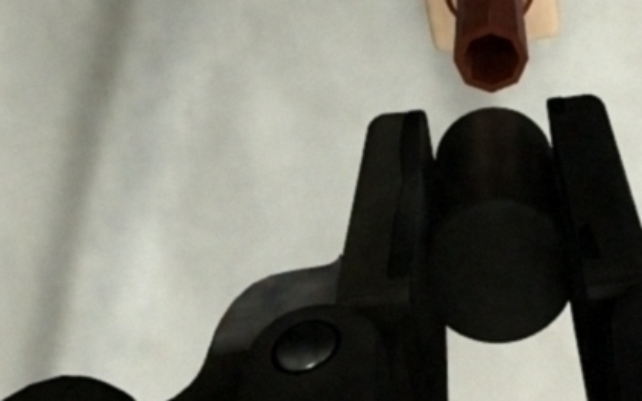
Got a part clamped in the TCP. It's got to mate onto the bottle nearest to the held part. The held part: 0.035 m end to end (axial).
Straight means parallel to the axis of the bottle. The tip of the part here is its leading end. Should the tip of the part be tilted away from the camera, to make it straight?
No
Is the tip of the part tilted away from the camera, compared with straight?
Yes
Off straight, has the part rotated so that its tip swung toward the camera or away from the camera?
Away from the camera
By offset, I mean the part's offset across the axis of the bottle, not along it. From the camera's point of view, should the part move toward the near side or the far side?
Toward the near side.
